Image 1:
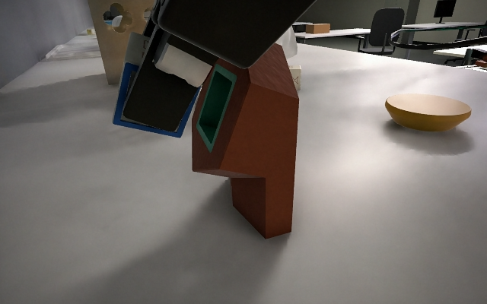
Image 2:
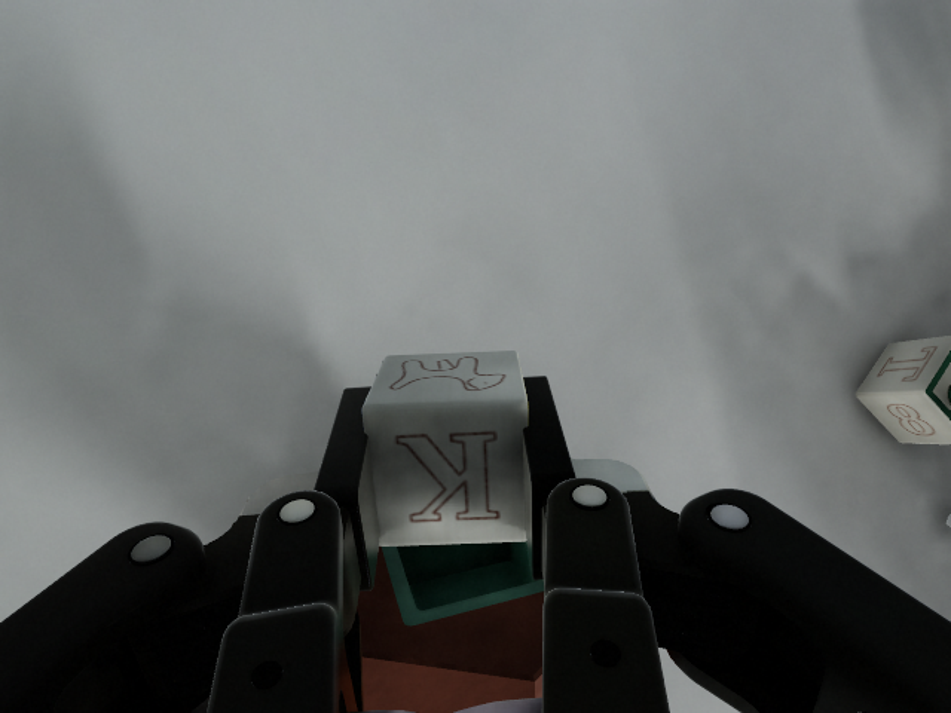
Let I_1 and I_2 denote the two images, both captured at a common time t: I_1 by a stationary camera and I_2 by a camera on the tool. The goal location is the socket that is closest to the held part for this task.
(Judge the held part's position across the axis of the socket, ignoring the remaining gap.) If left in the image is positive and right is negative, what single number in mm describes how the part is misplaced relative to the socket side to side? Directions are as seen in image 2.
+2.4 mm
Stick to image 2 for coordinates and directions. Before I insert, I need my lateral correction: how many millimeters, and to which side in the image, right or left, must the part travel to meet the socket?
2.4 mm, right
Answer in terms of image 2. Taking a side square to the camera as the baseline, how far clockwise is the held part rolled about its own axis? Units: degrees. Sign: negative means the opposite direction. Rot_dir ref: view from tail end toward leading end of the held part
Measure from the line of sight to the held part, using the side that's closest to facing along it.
4
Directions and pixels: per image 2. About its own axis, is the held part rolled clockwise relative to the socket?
Yes
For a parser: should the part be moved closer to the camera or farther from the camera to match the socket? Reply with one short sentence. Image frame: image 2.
It should be moved farther from the camera.
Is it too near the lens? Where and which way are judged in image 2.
Yes
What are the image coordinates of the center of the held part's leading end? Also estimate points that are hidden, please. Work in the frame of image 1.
(189, 95)
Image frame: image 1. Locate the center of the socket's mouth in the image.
(213, 105)
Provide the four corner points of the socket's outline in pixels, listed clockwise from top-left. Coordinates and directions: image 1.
(215, 70), (232, 82), (211, 144), (198, 123)
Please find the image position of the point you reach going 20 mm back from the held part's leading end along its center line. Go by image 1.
(145, 83)
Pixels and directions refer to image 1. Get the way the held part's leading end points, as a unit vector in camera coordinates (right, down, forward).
[0.89, 0.18, 0.43]
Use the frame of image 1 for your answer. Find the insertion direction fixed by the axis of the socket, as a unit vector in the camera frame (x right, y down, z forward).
[0.88, 0.19, 0.43]
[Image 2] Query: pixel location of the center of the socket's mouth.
(469, 549)
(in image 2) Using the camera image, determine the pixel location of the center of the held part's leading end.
(455, 504)
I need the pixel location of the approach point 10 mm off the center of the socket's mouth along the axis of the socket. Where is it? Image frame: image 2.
(467, 511)
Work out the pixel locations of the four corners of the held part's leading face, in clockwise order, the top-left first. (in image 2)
(395, 472), (520, 468), (531, 544), (375, 549)
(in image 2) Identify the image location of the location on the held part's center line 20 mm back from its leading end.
(450, 420)
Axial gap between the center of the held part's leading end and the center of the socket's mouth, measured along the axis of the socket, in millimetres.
13.7 mm
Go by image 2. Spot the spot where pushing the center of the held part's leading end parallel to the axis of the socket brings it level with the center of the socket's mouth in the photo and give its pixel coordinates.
(459, 557)
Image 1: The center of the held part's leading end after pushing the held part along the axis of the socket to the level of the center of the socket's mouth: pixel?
(216, 103)
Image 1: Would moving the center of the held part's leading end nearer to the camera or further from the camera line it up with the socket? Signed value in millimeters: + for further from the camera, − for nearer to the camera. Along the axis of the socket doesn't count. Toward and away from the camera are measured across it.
3.3
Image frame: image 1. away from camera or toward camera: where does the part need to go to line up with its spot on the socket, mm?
away from camera, 3.3 mm
